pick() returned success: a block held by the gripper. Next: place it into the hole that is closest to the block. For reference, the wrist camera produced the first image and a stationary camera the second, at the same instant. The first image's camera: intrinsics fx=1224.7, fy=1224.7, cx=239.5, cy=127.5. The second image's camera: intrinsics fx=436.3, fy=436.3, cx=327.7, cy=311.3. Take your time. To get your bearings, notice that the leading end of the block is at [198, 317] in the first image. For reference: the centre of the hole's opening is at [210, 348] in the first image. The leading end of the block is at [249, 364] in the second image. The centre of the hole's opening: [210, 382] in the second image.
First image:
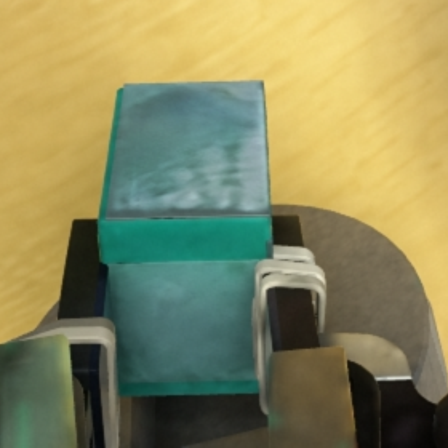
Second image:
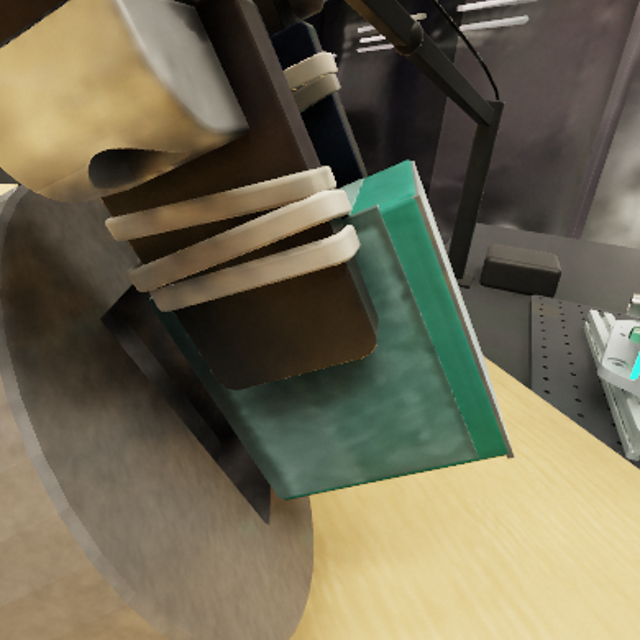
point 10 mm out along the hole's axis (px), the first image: [193, 309]
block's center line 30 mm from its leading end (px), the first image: [189, 180]
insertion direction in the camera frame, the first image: [0.28, 0.78, 0.55]
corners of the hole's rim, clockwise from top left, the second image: [158, 255], [271, 417], [269, 528], [99, 319]
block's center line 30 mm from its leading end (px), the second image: [414, 310]
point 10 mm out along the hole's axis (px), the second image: [260, 357]
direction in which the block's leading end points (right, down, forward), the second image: [-0.90, 0.31, 0.31]
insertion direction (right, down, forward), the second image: [-0.89, 0.45, 0.08]
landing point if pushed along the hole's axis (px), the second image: [210, 383]
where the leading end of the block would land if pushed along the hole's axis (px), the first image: [210, 347]

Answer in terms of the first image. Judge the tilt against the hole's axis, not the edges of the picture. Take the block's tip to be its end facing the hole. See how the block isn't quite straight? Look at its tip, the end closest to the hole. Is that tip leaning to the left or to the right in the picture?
Left

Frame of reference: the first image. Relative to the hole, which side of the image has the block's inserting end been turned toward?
Left

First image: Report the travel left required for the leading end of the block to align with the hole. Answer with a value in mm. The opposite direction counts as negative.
0

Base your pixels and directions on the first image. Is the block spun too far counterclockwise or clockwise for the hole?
Clockwise

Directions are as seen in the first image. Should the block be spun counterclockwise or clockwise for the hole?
Counterclockwise

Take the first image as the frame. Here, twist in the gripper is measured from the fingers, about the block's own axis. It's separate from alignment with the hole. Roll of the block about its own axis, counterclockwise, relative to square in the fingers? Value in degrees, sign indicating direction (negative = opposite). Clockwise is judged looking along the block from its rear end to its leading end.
-1

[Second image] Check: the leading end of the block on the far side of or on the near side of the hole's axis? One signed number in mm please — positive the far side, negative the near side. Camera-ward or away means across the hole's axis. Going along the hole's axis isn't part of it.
0
